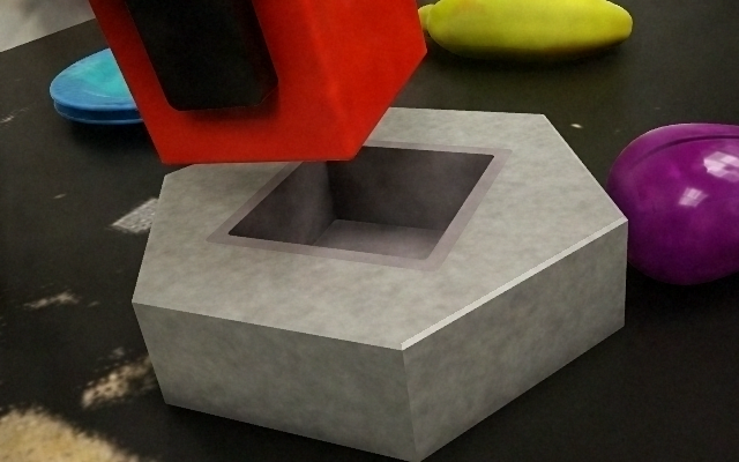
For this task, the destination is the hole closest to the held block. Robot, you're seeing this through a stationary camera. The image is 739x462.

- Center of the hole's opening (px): (366, 192)
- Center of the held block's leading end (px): (300, 108)
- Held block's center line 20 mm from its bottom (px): (272, 23)
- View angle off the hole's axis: 63 degrees
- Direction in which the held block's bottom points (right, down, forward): [0.25, 0.80, 0.54]
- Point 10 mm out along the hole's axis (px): (361, 154)
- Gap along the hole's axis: 22.9 mm
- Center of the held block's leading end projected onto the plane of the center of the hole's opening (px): (316, 198)
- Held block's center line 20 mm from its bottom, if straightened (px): (284, 19)
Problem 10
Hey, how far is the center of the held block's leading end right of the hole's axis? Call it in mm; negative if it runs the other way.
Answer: -11.8
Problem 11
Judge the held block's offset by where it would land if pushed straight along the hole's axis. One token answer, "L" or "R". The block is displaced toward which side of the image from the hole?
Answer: L
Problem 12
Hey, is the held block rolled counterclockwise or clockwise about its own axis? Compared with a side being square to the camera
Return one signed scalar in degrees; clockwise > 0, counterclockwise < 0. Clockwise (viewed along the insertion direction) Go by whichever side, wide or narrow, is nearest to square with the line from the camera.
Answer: +34
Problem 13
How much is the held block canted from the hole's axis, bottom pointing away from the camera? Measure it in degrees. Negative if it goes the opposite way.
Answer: +3
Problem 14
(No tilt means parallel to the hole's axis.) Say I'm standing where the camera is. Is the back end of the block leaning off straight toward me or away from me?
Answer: Toward
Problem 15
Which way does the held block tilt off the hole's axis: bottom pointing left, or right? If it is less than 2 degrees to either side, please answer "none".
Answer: Right
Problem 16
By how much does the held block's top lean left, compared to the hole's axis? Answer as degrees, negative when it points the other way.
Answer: +8
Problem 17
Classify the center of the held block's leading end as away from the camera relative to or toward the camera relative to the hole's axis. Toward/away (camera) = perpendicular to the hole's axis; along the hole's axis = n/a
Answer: Away
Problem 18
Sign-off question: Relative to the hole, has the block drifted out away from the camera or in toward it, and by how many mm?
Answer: Out away from the camera, 1.3 mm
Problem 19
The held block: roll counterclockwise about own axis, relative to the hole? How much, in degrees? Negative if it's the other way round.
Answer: +1
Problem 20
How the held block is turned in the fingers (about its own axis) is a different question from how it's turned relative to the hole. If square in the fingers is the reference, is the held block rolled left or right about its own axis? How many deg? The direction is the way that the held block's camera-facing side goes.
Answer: Right, 1 degree
